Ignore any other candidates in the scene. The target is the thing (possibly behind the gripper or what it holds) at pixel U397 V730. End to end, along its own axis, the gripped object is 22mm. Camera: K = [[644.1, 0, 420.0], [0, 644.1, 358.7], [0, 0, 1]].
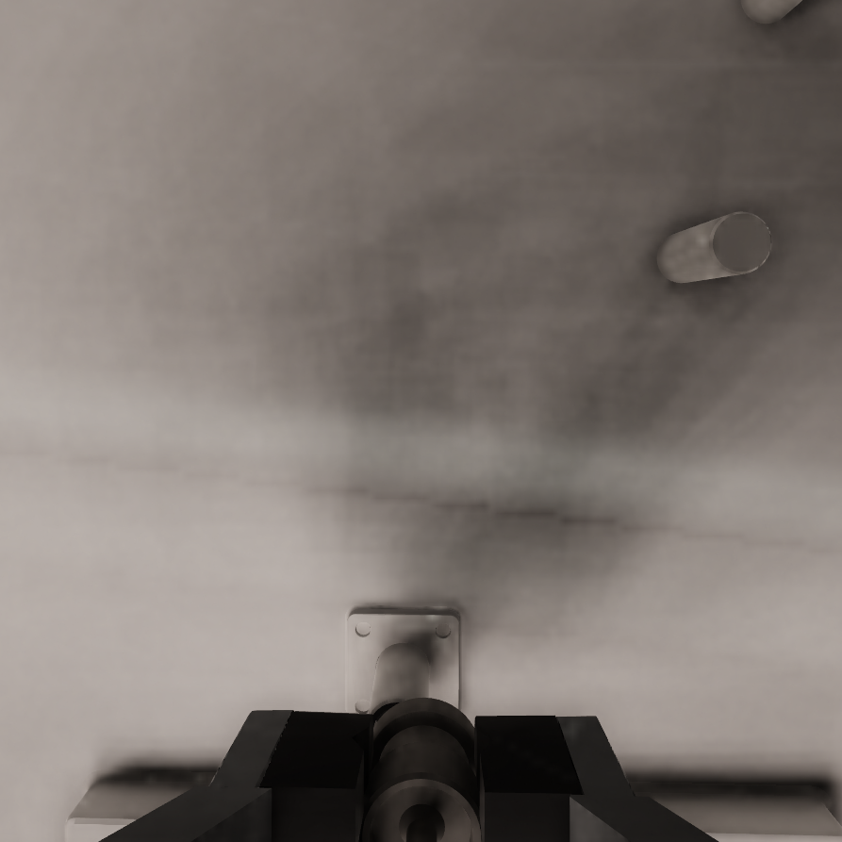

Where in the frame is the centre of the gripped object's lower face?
[424, 752]
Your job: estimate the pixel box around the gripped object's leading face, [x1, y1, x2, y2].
[367, 695, 481, 808]
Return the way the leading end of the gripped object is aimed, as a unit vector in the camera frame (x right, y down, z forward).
[0.03, 0.00, 1.00]
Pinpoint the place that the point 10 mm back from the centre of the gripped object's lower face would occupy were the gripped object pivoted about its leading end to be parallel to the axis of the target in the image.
[423, 810]
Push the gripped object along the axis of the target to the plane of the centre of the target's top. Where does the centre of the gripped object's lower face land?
[424, 745]
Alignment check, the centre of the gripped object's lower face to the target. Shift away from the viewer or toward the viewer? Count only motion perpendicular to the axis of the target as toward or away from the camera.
toward
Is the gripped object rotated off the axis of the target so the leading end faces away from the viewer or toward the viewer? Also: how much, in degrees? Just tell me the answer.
away, 3°
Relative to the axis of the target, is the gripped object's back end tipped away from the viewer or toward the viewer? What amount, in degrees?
toward, 3°
